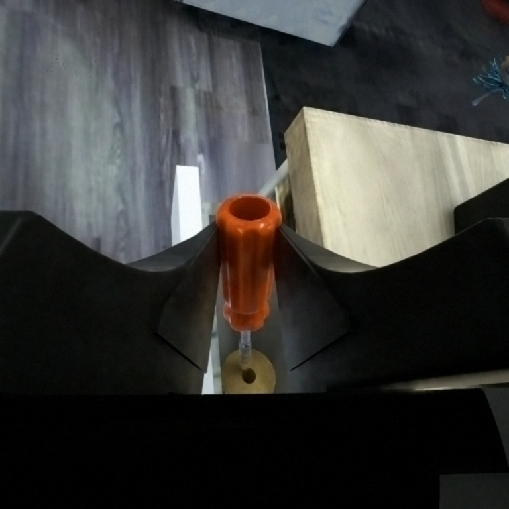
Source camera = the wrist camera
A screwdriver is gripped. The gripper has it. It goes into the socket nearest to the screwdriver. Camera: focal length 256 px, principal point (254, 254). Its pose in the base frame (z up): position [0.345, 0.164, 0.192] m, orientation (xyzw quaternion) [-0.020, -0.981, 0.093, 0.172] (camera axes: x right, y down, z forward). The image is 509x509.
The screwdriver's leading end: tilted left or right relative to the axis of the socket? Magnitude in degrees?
Right, 12 deg

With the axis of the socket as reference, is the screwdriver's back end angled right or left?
Left

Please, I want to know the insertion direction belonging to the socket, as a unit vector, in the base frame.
[0.00, 0.53, -0.85]

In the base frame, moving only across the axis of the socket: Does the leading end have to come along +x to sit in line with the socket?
No

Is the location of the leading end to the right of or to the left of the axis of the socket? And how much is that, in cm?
Left, 0.5 cm

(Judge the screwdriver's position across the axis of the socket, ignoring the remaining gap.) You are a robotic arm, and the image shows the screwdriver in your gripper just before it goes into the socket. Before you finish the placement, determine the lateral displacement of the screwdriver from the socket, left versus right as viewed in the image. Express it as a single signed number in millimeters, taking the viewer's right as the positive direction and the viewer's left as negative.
-5 mm

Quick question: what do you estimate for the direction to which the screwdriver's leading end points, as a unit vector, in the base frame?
[-0.20, 0.55, -0.81]

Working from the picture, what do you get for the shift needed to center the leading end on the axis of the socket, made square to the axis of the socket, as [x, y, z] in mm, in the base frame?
[-3.6, 4.6, 2.8]

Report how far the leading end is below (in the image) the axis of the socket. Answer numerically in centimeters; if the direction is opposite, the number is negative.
-0.4

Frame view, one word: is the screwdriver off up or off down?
up
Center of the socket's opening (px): (248, 375)
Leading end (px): (244, 369)
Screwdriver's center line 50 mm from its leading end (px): (245, 347)
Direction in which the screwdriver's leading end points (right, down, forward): [-0.04, 0.70, 0.72]
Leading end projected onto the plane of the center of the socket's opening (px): (244, 370)
